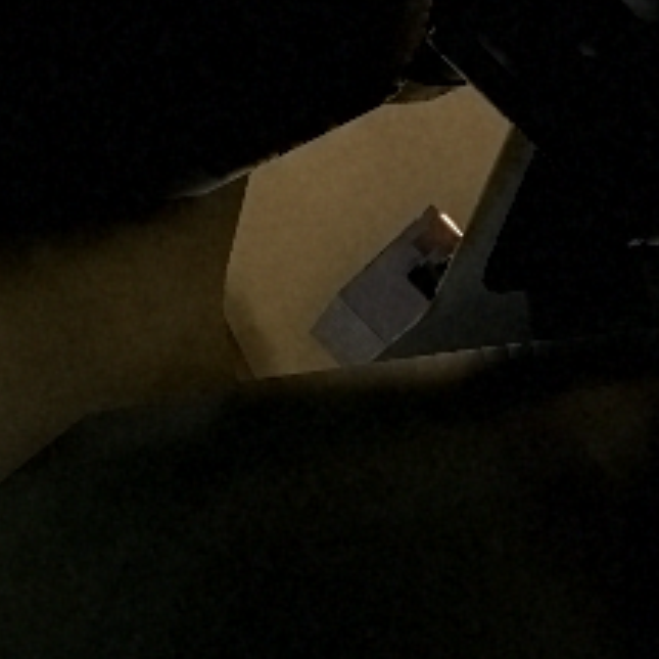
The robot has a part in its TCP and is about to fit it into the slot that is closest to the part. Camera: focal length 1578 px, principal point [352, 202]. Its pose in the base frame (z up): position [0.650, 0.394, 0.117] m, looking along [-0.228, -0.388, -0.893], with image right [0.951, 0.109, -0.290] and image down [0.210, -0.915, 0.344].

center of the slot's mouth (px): [454, 305]
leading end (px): [443, 272]
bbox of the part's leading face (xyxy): [410, 239, 475, 307]
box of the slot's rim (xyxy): [408, 261, 499, 350]
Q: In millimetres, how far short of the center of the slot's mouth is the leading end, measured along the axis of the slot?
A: Hard to tell when looking along the axis: about 0 to 18 mm. A look from the side would settle it.
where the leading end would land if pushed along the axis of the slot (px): [441, 274]
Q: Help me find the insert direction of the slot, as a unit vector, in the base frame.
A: [-0.29, -0.58, -0.76]
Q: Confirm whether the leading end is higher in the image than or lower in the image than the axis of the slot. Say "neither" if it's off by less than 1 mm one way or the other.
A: higher
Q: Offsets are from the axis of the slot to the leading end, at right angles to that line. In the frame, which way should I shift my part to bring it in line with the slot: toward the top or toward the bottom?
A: bottom
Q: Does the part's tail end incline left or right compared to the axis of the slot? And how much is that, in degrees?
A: Unclear from this view: somewhere between 5 degrees left and 30 degrees right. I'd look again from closer, or from another side.
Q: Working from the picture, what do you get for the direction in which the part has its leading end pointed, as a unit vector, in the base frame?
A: [-0.30, -0.55, -0.78]
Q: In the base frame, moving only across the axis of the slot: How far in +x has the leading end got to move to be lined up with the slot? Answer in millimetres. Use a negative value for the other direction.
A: 3
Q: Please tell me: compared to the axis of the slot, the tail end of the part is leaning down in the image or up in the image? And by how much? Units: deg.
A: Can't tell exactly from this view: probably between 13 degrees up and 22 degrees down. I'd look again from closer, or from another side.
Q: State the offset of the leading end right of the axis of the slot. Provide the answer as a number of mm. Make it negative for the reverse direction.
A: -2
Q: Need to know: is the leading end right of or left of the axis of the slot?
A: left
